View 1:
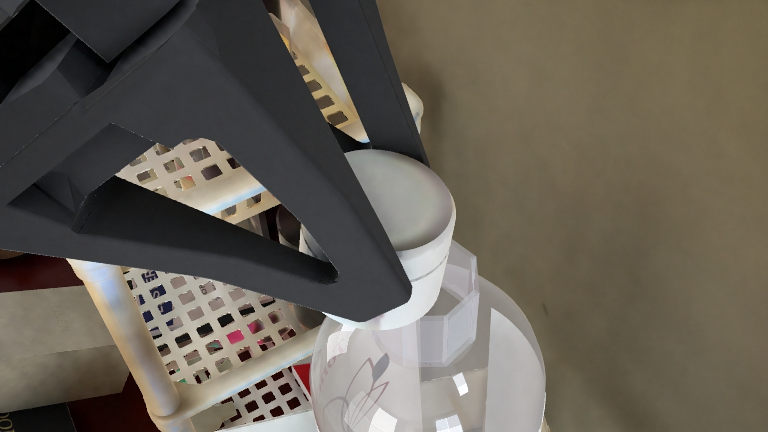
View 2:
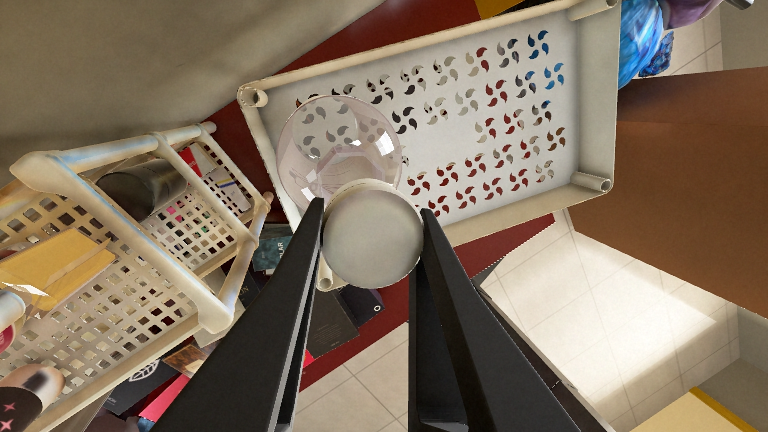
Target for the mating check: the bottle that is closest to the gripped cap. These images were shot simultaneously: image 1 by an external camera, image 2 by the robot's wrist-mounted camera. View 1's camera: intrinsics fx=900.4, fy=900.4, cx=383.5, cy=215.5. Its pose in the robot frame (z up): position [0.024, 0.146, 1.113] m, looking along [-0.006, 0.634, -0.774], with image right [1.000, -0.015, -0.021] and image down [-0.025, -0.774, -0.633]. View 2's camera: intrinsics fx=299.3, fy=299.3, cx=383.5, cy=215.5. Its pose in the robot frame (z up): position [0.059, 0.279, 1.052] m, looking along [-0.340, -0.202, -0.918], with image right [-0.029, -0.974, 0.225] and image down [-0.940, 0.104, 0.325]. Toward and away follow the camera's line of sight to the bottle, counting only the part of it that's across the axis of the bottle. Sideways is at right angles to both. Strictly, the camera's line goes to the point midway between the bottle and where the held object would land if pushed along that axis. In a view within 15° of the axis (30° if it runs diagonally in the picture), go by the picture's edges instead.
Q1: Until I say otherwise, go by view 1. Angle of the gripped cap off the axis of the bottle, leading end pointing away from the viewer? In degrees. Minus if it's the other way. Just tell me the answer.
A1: -5

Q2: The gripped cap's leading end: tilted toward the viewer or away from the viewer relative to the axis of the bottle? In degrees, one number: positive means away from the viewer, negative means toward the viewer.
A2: -5

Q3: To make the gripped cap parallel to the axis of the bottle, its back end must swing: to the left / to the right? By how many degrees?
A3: 9° left

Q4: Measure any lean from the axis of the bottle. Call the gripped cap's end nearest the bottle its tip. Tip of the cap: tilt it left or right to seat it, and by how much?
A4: Right by 9°

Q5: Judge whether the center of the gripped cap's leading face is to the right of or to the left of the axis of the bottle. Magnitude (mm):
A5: 12 mm left

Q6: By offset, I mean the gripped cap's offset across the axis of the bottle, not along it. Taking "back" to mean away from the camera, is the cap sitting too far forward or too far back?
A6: too far forward

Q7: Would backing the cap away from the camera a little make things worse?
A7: No
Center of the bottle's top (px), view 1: (423, 275)
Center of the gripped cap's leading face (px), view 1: (369, 272)
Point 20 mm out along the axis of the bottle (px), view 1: (424, 220)
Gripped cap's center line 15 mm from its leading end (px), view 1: (379, 226)
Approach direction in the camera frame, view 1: [0.02, 0.63, 0.77]
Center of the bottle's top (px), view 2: (352, 186)
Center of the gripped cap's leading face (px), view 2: (367, 222)
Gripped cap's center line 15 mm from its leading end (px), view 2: (370, 231)
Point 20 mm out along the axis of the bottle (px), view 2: (361, 201)
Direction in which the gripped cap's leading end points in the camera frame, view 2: [-0.13, -0.18, 0.98]
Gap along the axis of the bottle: 7 mm
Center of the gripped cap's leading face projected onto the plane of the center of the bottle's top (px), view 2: (364, 216)
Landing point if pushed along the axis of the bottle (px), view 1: (370, 289)
